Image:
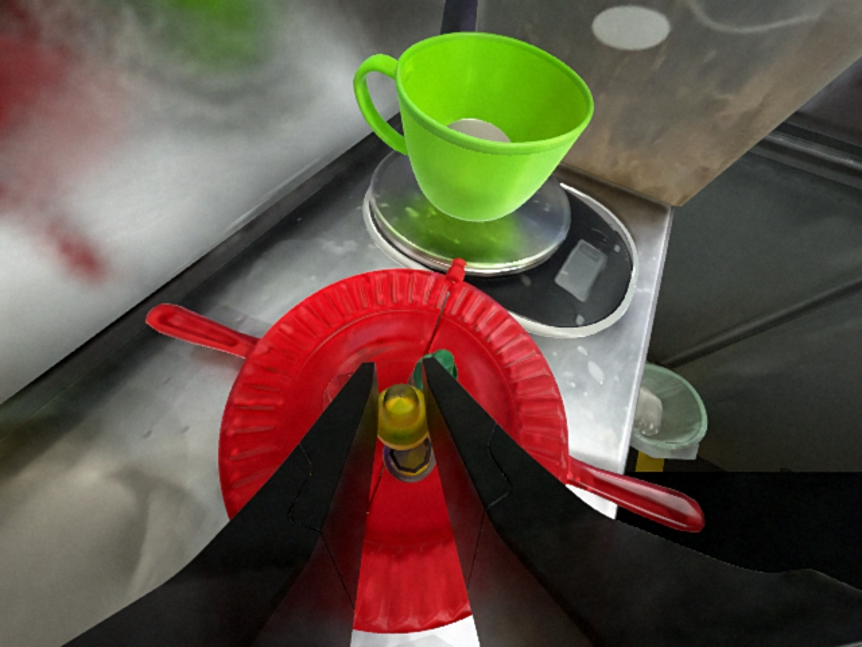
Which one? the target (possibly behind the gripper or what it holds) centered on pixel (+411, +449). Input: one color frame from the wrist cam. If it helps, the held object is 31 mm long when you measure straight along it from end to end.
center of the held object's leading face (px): [403, 420]
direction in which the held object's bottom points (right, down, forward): [-0.07, 0.50, 0.86]
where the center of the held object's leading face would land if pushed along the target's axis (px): [403, 423]
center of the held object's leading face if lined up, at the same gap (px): [411, 447]
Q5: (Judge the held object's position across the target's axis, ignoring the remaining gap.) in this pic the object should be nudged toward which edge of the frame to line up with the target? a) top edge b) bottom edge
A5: b
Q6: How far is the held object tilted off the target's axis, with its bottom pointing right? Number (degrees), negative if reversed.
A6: +1
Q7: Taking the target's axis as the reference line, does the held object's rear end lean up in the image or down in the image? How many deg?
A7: up, 2°
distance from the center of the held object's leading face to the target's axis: 9.9 mm
